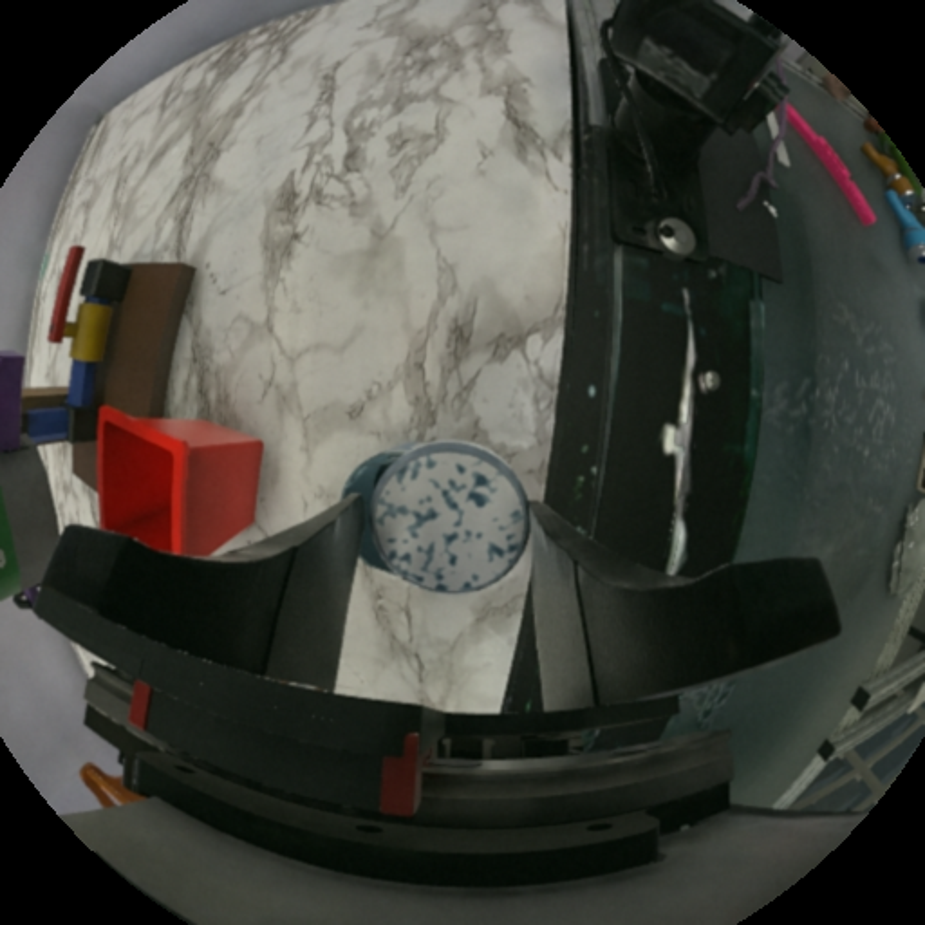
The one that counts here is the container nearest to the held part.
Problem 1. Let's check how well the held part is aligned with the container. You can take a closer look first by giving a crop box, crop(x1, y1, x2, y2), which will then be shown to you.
crop(280, 260, 660, 640)
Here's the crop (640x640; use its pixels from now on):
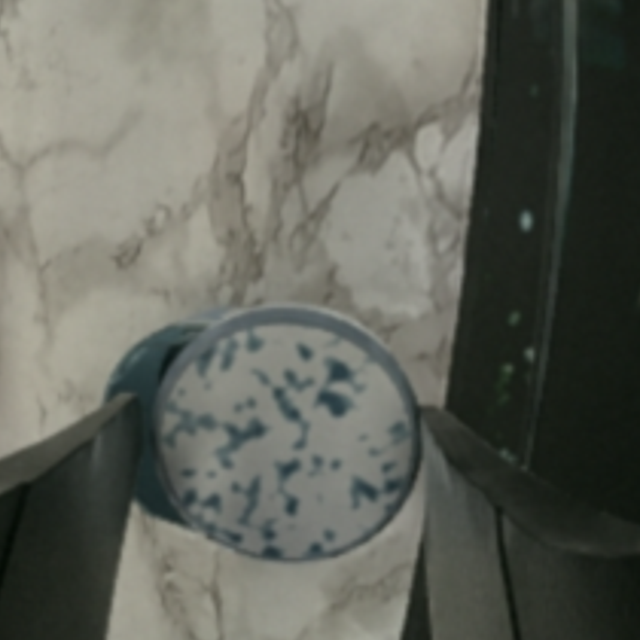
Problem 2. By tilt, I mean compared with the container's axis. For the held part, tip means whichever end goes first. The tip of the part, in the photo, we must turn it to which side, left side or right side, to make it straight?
right
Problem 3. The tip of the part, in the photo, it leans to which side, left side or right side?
left
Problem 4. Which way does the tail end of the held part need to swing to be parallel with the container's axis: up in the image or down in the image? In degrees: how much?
2° up
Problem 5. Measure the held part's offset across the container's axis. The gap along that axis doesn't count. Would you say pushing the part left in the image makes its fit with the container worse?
No
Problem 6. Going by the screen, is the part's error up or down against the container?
The error is up on the screen.
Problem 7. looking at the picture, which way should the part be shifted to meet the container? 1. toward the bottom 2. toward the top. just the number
1
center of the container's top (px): [192, 438]
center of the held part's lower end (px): [287, 433]
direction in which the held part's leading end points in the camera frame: [0.03, -0.19, 0.98]
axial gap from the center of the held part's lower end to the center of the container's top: 0.0150 m
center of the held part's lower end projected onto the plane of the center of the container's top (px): [294, 417]
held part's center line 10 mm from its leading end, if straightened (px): [282, 445]
